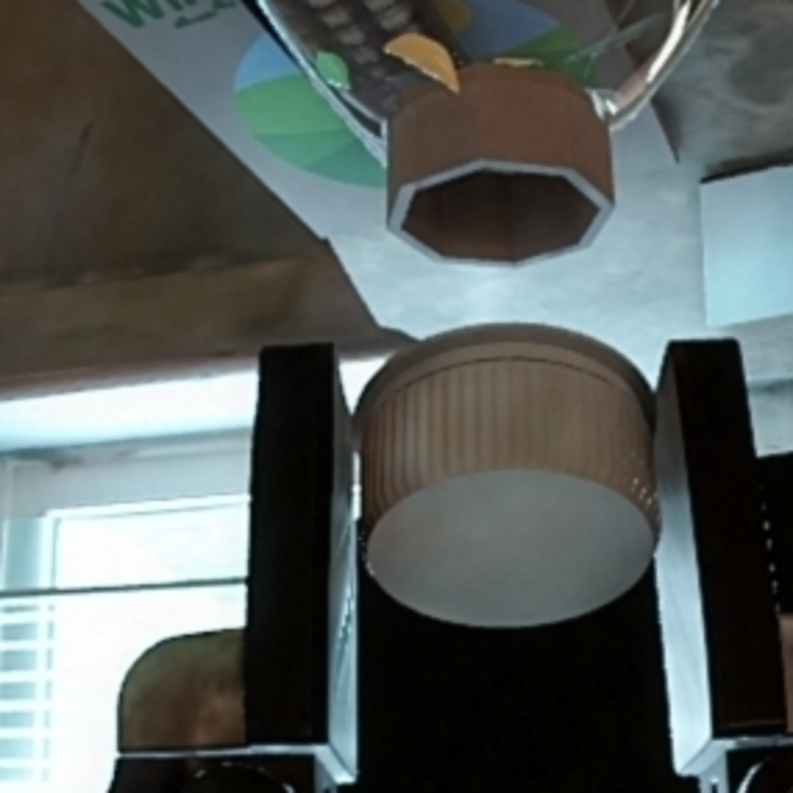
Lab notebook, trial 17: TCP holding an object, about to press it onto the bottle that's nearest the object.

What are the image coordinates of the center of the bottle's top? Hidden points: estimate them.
(499, 218)
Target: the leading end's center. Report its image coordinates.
(504, 424)
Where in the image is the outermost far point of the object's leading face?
(508, 511)
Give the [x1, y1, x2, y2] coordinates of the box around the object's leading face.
[351, 319, 657, 511]
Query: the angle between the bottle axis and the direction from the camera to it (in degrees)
61.4
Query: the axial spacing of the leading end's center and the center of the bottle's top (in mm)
22.9
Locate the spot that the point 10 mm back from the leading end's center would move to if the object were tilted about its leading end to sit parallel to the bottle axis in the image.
(508, 520)
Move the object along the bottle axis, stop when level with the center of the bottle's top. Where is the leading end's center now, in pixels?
(498, 221)
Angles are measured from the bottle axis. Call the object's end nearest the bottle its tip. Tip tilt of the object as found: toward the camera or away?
As found, the tip is tilted 18.8° away from the camera.
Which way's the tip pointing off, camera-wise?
Away from the camera.
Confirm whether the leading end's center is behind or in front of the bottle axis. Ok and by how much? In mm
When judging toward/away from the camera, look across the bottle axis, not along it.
0.6 mm behind
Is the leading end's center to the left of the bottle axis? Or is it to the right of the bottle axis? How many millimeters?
0.2 mm left
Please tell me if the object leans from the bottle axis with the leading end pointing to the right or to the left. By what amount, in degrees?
0.5 degrees left
